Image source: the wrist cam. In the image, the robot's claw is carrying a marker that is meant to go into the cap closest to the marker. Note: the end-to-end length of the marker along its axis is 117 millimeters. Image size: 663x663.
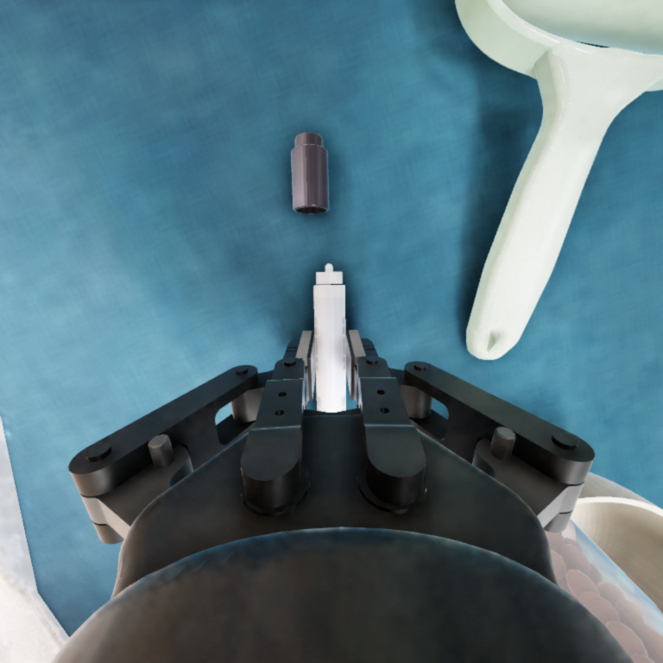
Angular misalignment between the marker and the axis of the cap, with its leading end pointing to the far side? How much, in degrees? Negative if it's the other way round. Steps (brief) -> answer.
If it were straight, the marker would be seen about 89° from end-on
It's seen about 86° from end-on
Its back end leans 89 - 86 = 3° to the near side, so its leading end points to the far side
Final answer: 3

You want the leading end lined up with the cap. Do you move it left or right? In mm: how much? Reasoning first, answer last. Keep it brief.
Leading end at (328, 263), cap at (311, 210)
Gap along the axis ≈ 25.9 mm
Pushed straight in, it lands at (327, 210)
Its miss has a component of 16.5 px right
Scale that way ≈ 1.99 px/mm
Offset = 16.5 / 1.99 = 8.3 mm
Final answer: Left, 8.3 mm

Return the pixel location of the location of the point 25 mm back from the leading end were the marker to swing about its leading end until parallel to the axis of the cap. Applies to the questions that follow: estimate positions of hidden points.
(329, 310)

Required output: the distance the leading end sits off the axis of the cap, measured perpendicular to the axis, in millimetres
8.4 mm
